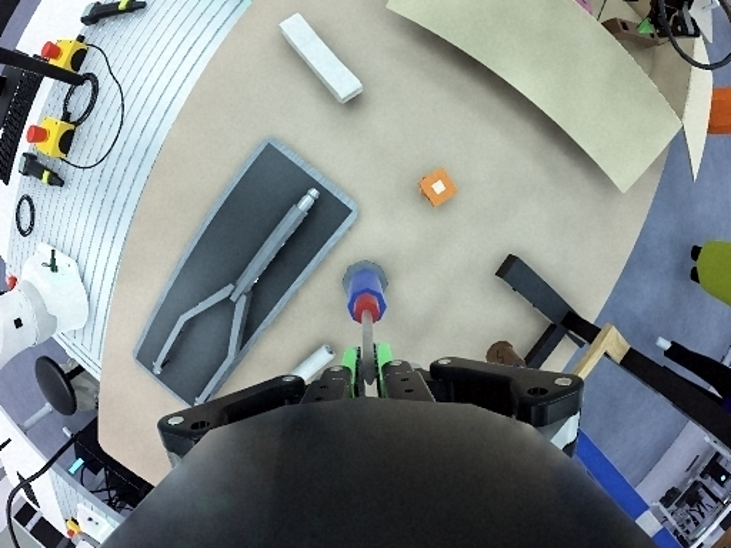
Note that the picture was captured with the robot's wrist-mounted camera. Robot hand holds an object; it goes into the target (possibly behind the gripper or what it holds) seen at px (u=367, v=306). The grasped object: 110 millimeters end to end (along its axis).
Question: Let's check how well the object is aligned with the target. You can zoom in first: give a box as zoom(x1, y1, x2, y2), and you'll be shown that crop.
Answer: zoom(290, 200, 440, 350)
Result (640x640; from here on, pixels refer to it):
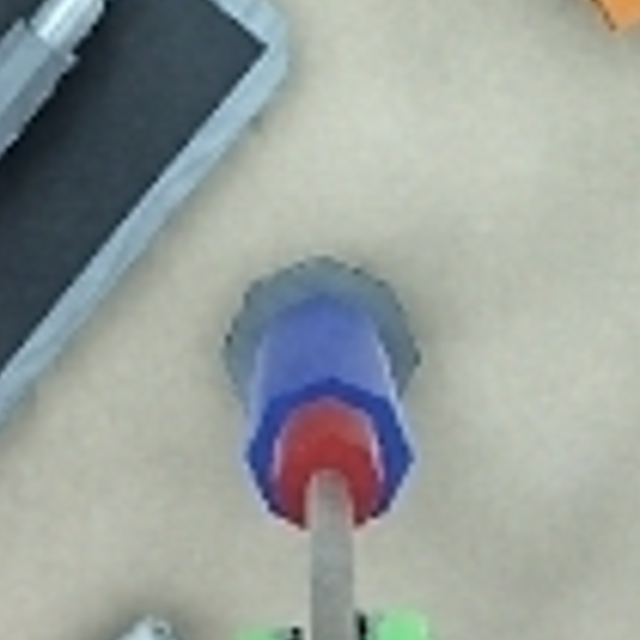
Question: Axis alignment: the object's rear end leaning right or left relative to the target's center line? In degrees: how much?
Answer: left, 1°
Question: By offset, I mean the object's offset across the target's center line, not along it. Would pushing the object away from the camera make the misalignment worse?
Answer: No
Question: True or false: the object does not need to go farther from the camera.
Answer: False
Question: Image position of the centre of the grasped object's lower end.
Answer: (326, 445)
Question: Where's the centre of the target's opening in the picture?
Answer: (329, 457)
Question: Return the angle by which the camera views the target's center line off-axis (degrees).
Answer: 19°
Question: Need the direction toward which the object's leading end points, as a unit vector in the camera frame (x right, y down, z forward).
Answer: [-0.01, -0.26, 0.97]
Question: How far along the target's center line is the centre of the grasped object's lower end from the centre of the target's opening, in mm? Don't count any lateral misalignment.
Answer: Hard to tell at this size: about 0 to 14 mm. A closer look would settle it.
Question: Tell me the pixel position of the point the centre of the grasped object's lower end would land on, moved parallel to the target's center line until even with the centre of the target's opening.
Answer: (326, 437)
